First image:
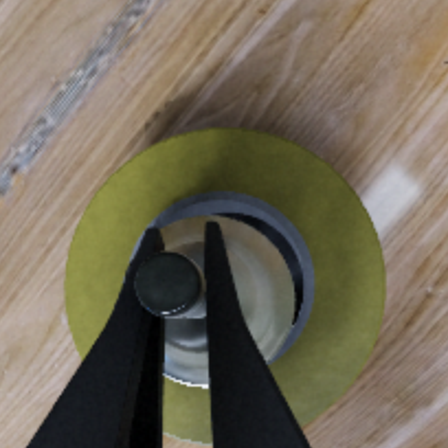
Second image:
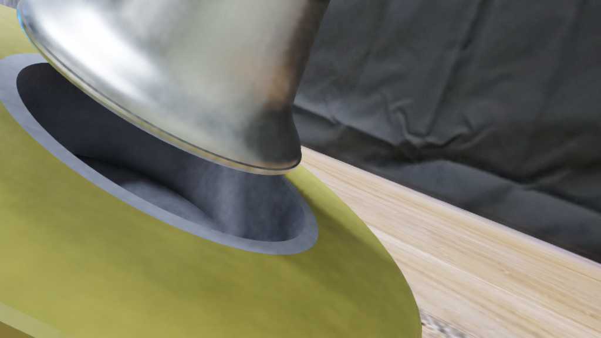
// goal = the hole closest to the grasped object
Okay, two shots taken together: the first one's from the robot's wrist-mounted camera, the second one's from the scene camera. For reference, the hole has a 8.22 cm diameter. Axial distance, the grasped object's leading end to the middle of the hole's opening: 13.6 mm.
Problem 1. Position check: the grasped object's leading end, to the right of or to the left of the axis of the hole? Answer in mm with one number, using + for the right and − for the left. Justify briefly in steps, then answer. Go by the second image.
Leading end at x=178, y=85, hole at x=182, y=145
Gap along the axis ≈ 13.6 mm
Pushed straight in, it lands at x=155, y=127
Its miss has a component of 32.8 px to the left
Scale that way ≈ 3.75 px/mm
Offset = 32.8 / 3.75 = 8.7 mm
So: -8.7
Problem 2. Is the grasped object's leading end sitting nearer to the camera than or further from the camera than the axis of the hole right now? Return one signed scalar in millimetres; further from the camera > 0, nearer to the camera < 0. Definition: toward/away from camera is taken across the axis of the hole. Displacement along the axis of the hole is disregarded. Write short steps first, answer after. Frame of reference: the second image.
Leading end at x=178, y=85, hole at x=182, y=145
Gap along the axis ≈ 13.6 mm
Pushed straight in, it lands at x=155, y=127
Its miss has a component of 2.7 px further from the camera
Scale that way ≈ 1.07 px/mm
Offset = 2.7 / 1.07 = 2.5 mm
So: 2.5
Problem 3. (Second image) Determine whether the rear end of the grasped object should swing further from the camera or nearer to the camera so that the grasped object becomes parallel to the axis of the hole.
further
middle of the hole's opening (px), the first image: x=218, y=283
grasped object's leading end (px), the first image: x=207, y=300
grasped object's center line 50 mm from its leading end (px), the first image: x=197, y=297
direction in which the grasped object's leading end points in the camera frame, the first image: [0.04, 0.34, 0.94]
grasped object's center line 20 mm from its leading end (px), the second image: x=215, y=21
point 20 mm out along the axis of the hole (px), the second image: x=218, y=84
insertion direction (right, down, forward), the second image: [-0.55, 0.81, 0.21]
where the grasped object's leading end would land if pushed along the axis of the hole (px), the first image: x=211, y=301
